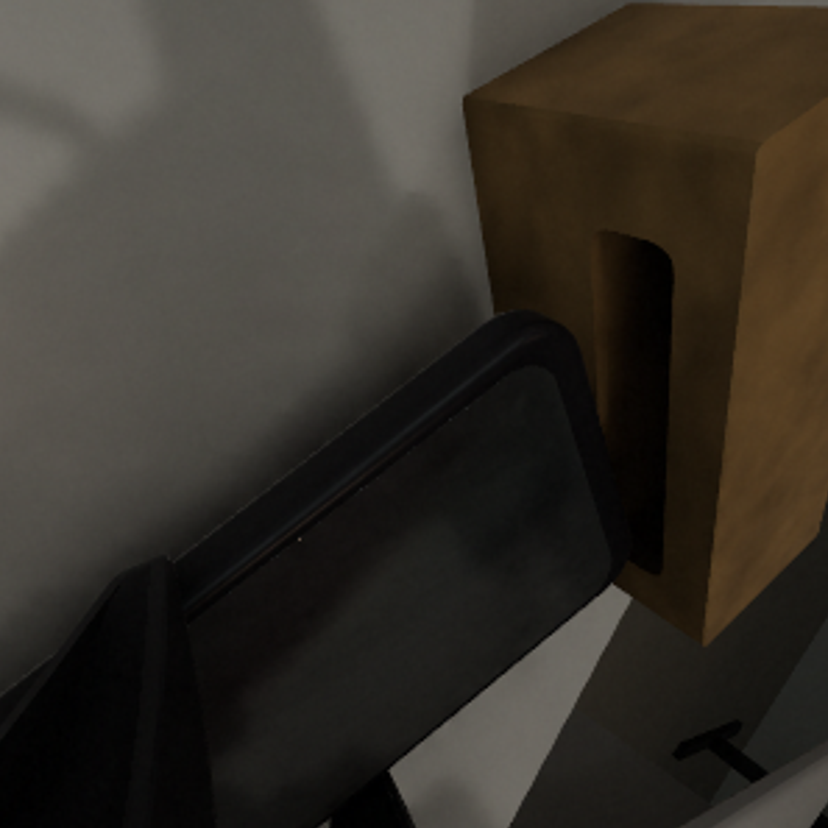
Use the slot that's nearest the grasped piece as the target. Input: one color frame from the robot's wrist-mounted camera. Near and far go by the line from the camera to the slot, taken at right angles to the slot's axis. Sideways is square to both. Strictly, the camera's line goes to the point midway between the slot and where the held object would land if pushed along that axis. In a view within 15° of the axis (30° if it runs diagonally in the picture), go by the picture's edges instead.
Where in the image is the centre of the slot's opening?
[631, 430]
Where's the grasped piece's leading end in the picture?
[597, 443]
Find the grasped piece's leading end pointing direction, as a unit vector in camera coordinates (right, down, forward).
[0.79, -0.61, 0.09]
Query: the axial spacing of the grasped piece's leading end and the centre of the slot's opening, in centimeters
0.69 cm
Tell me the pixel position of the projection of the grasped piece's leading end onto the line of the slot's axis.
[606, 451]
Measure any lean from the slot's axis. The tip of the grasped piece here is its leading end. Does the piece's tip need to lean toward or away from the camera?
It needs to lean away from the camera.
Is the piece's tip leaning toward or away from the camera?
It's leaning toward the camera.
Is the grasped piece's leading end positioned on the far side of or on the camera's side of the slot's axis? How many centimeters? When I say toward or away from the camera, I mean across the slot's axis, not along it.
far side, 0.05 cm
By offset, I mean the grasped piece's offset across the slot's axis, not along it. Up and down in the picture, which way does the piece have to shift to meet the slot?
Down
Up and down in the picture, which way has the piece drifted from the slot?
Up
